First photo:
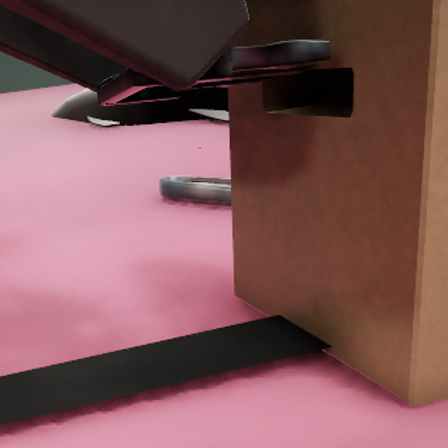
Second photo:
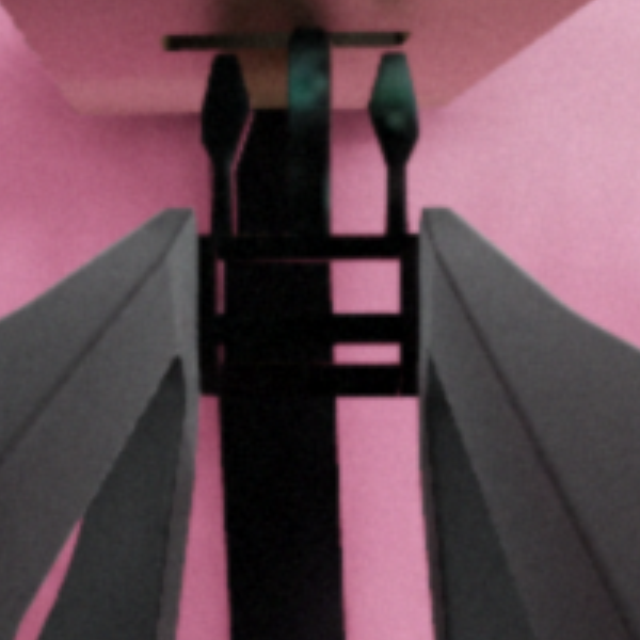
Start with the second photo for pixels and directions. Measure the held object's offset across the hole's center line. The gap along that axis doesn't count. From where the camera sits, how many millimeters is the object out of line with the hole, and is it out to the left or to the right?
2.5 mm, to the right
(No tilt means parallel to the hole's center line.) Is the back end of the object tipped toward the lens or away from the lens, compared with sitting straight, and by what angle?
Toward the lens, 3°
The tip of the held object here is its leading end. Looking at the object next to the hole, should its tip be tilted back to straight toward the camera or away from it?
Its tip should be tilted back toward the camera.
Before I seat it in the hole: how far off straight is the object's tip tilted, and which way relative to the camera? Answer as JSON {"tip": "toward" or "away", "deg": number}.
{"tip": "away", "deg": 3}
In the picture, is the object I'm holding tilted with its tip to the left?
No
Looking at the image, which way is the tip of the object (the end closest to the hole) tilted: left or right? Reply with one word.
right
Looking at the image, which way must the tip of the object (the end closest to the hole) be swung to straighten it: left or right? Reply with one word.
left
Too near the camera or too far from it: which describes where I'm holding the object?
Too near the camera.
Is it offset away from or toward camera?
Toward
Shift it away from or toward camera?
Away
